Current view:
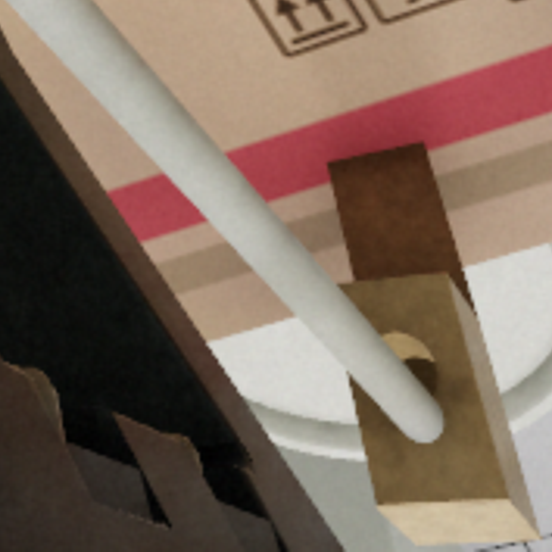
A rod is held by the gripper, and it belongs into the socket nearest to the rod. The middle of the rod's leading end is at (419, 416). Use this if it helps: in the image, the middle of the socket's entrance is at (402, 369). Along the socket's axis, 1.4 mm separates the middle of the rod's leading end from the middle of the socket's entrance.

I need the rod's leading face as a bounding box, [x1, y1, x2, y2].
[396, 390, 443, 443]
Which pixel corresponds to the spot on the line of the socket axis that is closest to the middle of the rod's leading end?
(400, 367)
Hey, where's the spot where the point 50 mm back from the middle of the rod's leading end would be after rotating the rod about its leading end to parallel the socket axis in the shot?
(344, 328)
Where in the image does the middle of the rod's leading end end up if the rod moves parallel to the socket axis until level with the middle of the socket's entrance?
(421, 418)
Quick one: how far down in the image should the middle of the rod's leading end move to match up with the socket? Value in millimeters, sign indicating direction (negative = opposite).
-6.9
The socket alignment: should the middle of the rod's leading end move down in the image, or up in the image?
up
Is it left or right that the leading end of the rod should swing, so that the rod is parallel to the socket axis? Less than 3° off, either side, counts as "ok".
ok
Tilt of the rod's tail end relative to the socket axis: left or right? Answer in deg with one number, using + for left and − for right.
2
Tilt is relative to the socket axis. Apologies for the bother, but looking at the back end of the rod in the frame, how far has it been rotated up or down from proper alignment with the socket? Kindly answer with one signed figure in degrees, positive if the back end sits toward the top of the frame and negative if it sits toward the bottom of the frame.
+3°
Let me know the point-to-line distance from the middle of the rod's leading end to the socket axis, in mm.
6.9 mm
